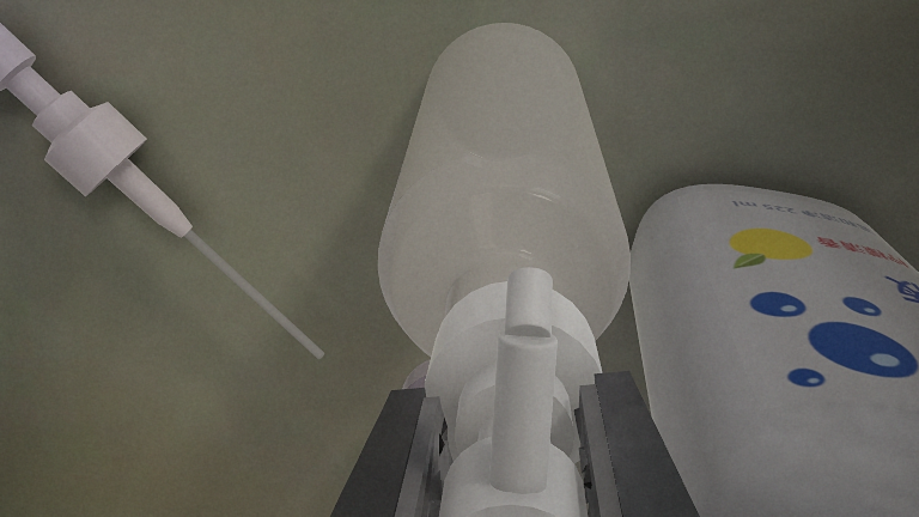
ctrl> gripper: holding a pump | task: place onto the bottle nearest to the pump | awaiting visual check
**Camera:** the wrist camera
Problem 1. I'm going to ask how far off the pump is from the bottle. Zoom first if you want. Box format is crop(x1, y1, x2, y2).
crop(320, 87, 750, 517)
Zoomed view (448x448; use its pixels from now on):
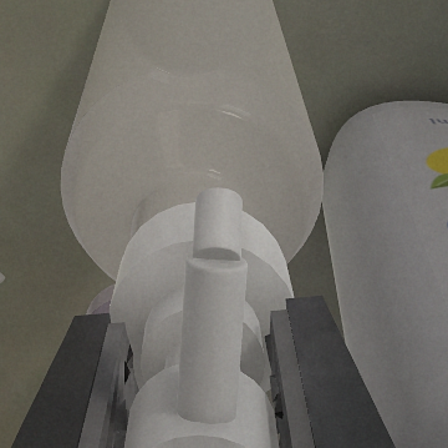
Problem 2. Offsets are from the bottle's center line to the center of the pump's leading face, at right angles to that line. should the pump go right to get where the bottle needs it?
no
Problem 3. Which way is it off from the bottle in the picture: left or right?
Right
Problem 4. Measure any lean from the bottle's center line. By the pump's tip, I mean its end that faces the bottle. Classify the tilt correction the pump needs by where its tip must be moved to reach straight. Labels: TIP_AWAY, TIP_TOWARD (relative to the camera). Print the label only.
TIP_TOWARD
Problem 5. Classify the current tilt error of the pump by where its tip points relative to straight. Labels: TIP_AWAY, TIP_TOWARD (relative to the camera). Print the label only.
TIP_AWAY
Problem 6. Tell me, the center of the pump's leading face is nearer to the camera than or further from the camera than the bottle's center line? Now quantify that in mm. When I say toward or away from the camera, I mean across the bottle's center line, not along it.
further, 2 mm
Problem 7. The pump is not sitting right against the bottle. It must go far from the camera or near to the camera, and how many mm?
Near to the camera, by 2 mm.
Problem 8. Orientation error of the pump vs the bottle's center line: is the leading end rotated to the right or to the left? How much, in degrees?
0°
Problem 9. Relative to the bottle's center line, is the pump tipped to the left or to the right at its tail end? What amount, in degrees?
0°
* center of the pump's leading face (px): (202, 280)
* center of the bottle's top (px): (191, 228)
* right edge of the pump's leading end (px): (288, 280)
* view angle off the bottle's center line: 31°
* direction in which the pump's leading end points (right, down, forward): [0.06, -0.26, 0.96]
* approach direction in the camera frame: [0.05, -0.47, 0.88]
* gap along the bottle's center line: 12 mm
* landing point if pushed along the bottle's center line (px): (201, 237)
